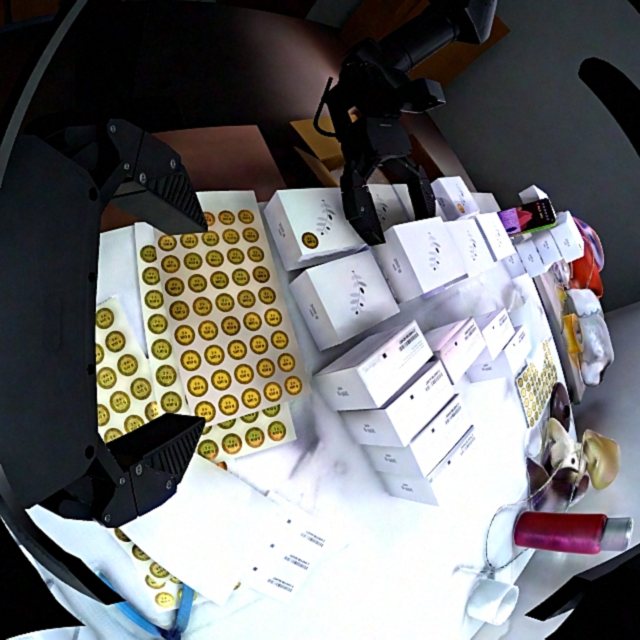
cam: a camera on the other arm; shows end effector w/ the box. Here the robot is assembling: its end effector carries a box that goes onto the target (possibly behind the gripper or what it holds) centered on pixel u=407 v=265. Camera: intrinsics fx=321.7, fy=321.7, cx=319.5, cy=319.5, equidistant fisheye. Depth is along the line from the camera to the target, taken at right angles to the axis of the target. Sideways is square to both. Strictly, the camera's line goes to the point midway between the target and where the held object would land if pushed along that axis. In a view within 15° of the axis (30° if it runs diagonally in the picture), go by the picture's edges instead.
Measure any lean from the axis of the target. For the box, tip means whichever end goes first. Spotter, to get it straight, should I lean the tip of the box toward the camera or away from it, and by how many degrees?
Toward the camera, 4°
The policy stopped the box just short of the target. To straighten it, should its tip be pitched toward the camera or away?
Its tip should be pitched toward the camera.
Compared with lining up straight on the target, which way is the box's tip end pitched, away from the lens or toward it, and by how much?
Away from the lens, 4°
